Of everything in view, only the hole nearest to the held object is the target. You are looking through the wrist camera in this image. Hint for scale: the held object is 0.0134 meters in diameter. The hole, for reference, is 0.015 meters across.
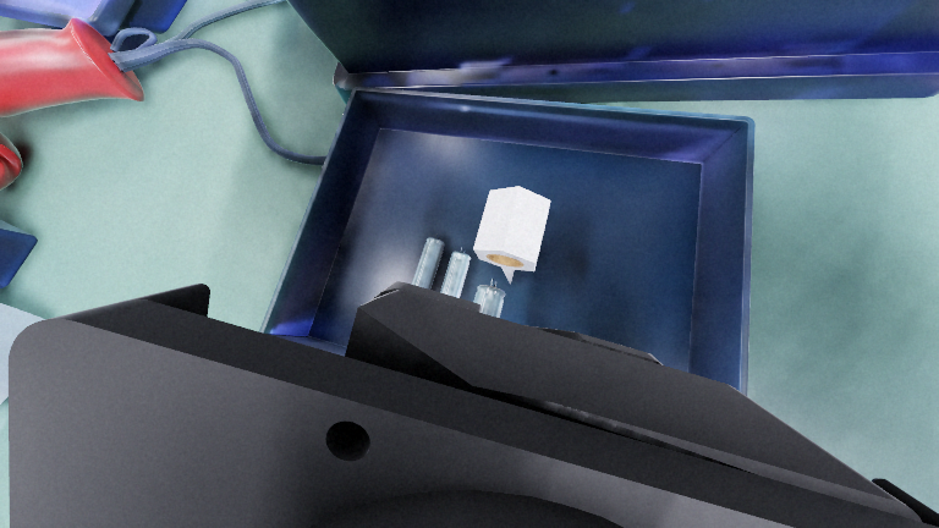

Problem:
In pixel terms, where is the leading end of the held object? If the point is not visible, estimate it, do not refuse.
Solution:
(494, 279)

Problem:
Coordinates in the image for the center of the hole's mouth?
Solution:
(504, 260)

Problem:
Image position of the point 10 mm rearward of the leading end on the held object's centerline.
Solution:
(489, 300)

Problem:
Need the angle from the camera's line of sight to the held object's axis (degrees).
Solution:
81.5°

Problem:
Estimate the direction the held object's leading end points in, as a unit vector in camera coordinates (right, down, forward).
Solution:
[0.27, -0.95, 0.18]

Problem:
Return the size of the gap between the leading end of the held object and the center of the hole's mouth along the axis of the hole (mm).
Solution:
9.4 mm

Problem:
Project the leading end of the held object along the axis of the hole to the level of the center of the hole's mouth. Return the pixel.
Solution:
(499, 261)

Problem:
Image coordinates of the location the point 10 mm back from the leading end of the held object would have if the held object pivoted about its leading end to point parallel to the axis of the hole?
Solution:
(489, 300)

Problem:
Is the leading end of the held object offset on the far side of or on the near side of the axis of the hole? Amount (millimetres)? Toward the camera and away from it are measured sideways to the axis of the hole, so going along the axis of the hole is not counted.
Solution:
Unclear from this view: probably between 0.0 mm and 11.0 mm to the far side. A closer look or another angle would help.
